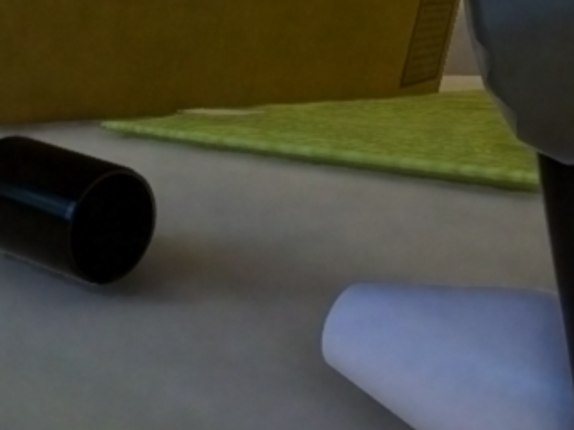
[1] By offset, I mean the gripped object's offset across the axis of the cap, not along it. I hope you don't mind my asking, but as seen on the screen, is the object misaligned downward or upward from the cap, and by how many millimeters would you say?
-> Downward, 1 mm
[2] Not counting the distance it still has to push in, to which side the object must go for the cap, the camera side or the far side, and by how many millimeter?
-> To the camera side, 1 mm.
